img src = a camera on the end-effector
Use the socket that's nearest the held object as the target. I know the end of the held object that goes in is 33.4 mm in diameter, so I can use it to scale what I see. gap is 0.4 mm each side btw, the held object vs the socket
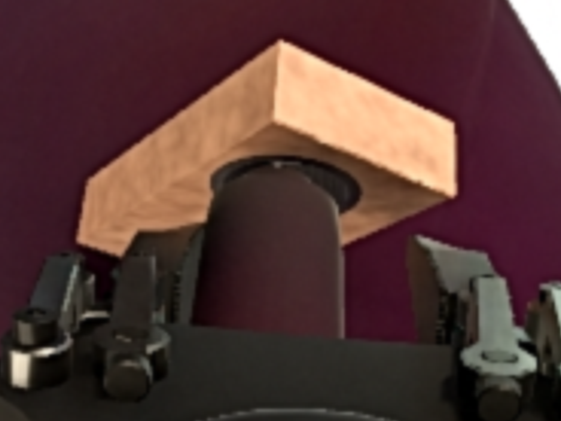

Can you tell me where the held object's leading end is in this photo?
[276, 186]
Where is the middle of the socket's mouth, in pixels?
[285, 190]
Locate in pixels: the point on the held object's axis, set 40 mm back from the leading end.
[265, 322]
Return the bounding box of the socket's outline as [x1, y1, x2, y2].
[222, 161, 348, 216]
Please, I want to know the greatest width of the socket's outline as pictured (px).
126 px
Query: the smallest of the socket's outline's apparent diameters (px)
55 px
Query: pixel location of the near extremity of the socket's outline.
[288, 161]
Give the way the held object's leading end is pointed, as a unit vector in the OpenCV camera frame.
[0.08, -0.72, 0.69]
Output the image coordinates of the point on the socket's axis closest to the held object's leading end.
[283, 212]
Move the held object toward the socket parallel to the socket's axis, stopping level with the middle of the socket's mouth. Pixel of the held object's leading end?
[278, 163]
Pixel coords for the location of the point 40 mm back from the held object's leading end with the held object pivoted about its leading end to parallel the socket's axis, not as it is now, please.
[263, 337]
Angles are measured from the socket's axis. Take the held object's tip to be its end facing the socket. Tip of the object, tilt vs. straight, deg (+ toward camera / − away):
-13°
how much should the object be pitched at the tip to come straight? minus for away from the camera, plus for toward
+13°
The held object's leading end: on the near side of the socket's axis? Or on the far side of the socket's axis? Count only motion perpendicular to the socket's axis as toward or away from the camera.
Near side
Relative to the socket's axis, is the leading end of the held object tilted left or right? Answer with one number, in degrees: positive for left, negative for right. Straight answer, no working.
0
